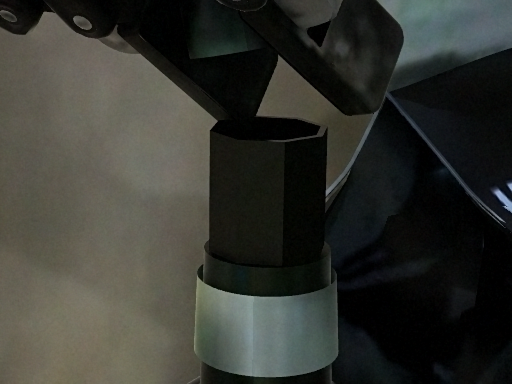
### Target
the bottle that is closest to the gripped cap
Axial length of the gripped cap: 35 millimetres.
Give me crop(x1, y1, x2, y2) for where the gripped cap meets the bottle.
crop(150, 0, 410, 260)
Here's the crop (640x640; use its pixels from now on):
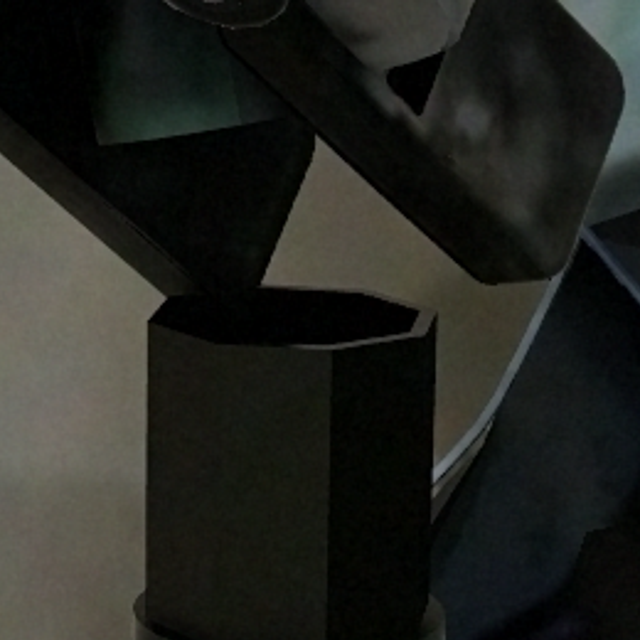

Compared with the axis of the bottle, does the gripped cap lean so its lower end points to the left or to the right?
right

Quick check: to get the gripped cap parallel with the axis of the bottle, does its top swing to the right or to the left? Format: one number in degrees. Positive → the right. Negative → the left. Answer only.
+11.3

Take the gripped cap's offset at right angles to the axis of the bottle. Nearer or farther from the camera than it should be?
nearer

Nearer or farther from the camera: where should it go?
farther

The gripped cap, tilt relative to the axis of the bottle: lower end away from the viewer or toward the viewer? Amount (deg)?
7.1° toward

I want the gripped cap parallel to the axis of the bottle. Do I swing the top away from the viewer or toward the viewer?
toward

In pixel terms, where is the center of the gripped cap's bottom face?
(278, 111)

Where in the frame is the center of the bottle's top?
(294, 315)

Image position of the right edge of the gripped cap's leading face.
(460, 77)

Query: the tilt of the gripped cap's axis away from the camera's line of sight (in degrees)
87.8

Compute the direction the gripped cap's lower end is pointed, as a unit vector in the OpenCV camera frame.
[0.18, 0.97, 0.14]

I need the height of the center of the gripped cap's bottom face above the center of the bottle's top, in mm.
18.1

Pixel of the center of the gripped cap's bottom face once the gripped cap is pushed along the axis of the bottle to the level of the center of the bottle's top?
(275, 323)
